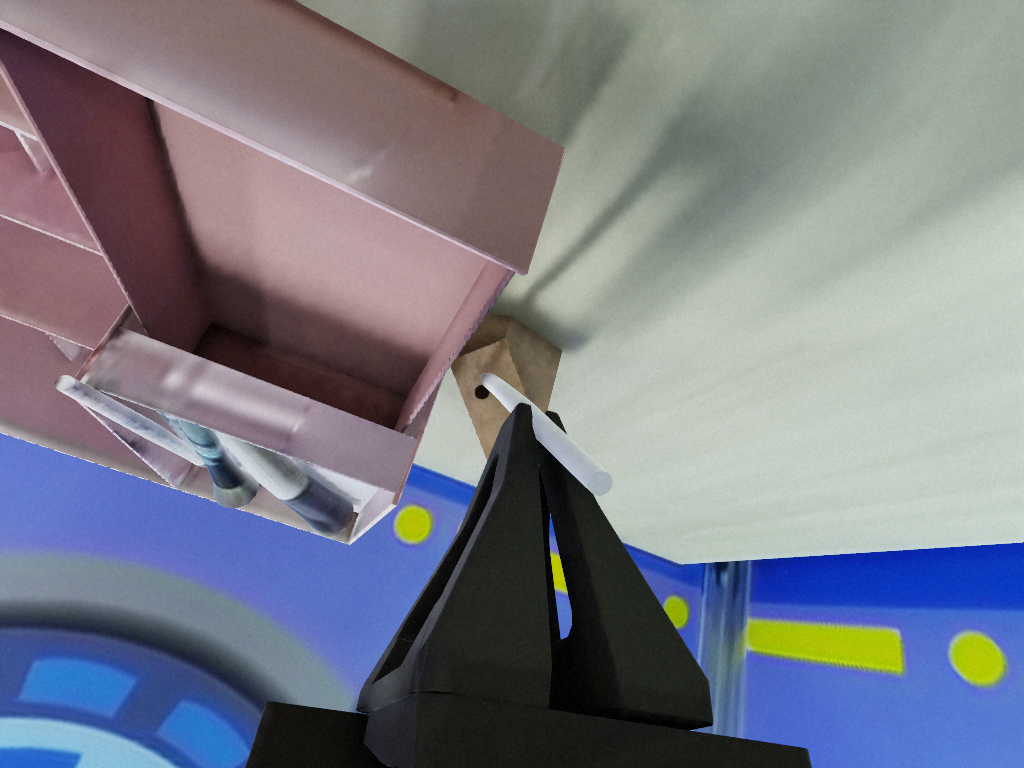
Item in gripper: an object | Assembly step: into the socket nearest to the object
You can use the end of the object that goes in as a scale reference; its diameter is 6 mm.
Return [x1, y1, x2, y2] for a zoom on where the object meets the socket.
[440, 320, 540, 420]
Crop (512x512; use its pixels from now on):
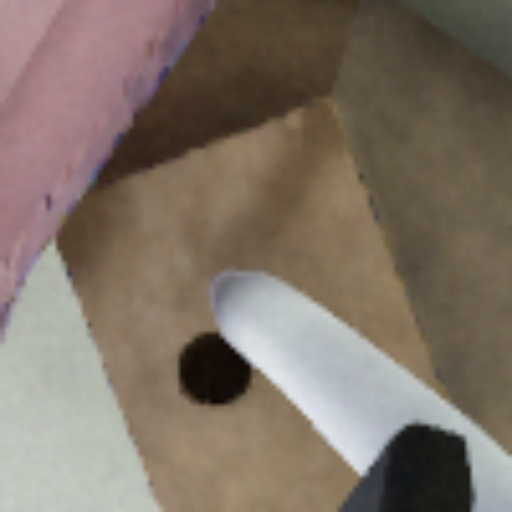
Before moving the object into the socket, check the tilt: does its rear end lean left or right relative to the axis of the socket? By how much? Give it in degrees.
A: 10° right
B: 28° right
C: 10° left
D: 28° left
A
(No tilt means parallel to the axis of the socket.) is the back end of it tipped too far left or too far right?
right
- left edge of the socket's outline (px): [173, 370]
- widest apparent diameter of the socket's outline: 79 px
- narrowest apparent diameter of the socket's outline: 77 px
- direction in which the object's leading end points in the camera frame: [-0.21, -0.15, 0.97]
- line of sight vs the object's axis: 12°
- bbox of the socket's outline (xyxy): [174, 332, 252, 409]
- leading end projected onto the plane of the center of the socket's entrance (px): [225, 288]
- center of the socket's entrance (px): [213, 370]
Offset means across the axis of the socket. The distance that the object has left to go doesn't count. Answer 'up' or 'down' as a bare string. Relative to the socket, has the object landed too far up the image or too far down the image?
up
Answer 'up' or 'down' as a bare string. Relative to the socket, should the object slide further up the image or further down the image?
down
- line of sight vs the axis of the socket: 2°
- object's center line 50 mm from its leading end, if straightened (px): [215, 281]
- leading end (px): [225, 288]
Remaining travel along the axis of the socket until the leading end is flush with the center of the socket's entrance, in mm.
Unclear when looking along the axis: about 0 to 14 mm. A look from the side would settle it.
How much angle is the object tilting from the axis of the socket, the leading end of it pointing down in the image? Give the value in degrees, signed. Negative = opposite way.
-8
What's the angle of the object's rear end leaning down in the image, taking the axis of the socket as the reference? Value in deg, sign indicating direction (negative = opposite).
8
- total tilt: 13°
